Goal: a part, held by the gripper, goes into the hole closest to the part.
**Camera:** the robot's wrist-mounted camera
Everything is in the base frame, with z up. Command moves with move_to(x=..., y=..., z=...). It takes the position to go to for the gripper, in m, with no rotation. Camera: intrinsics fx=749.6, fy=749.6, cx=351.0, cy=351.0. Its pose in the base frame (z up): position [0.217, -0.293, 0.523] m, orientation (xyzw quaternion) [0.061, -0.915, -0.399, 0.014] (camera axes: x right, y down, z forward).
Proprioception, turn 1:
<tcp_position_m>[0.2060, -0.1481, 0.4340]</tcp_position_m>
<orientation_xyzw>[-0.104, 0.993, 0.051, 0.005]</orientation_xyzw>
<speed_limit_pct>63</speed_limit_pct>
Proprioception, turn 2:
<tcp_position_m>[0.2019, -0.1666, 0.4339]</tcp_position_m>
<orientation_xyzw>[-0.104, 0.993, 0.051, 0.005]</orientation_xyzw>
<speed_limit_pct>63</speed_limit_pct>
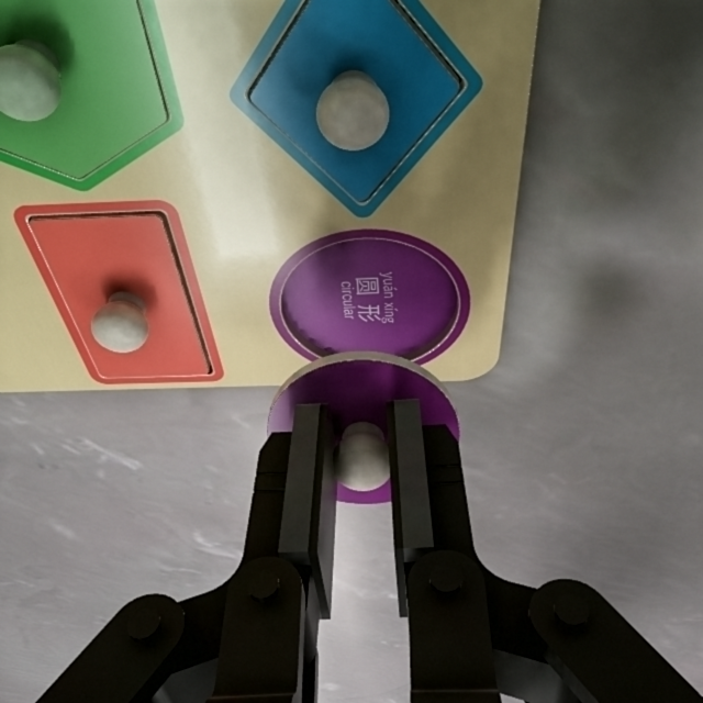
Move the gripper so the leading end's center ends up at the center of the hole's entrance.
move_to(x=0.2017, y=-0.1735, z=0.4029)
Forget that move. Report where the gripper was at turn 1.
[0.2060, -0.1481, 0.4340]
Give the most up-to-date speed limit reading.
63%
